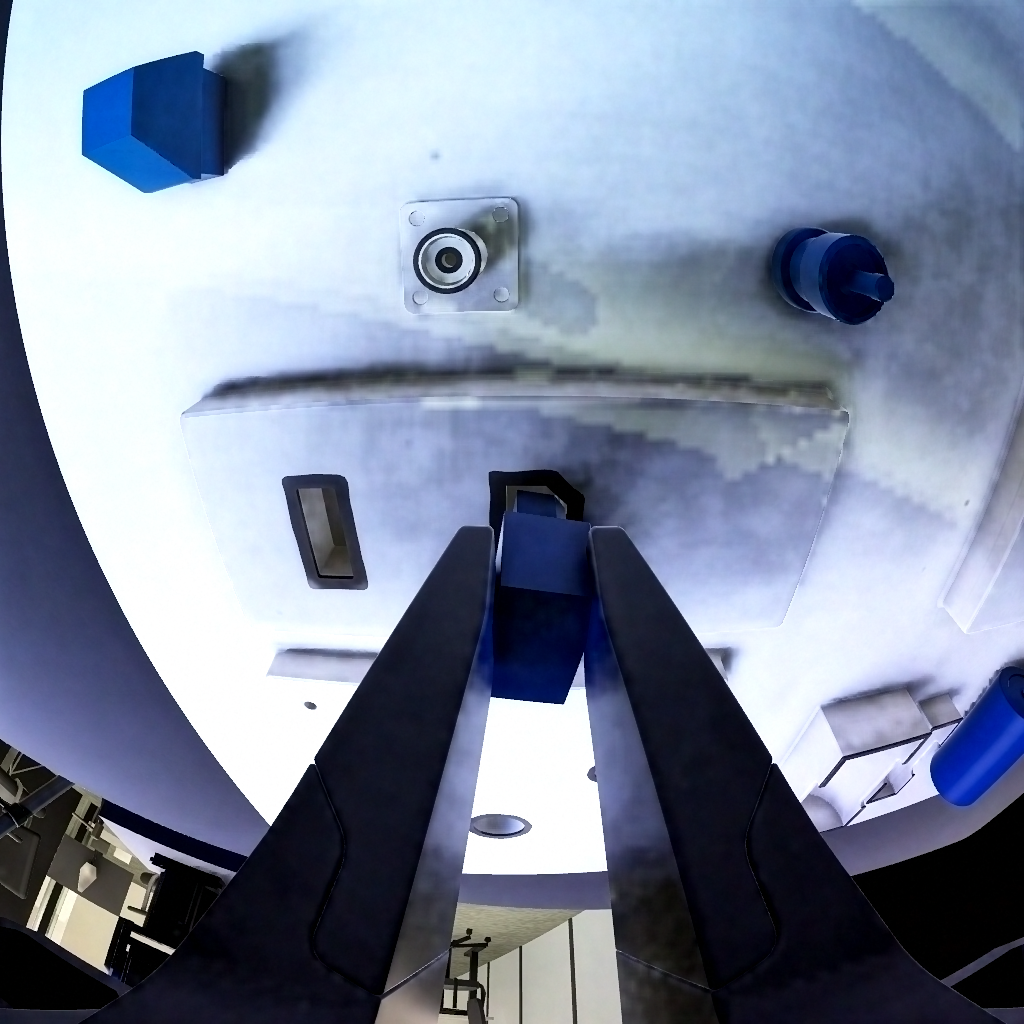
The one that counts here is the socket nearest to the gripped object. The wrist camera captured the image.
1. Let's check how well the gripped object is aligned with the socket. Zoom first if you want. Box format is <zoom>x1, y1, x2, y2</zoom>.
<zoom>380, 410, 690, 720</zoom>
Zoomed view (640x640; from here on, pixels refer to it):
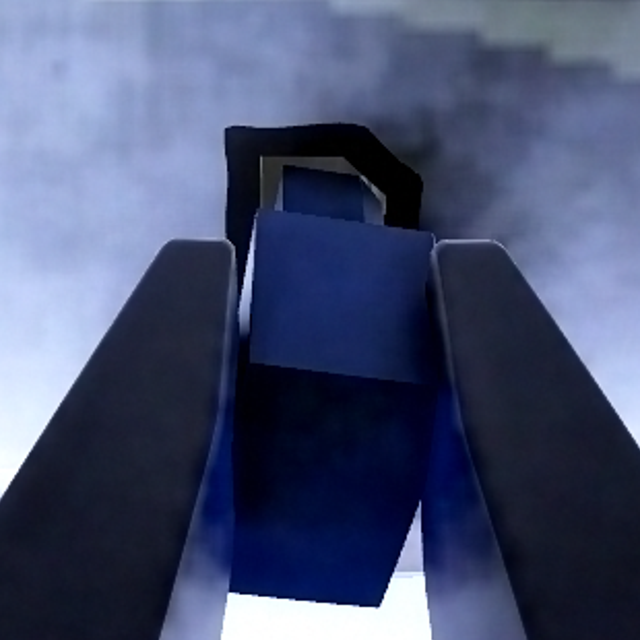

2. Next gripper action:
It's lined up and straight, so slide it straight in.
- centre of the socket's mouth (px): [322, 255]
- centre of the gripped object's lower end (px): [316, 259]
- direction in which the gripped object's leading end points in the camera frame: [0.02, -0.54, 0.84]
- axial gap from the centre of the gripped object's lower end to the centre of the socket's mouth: 0.7 mm
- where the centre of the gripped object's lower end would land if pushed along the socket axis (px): [315, 254]
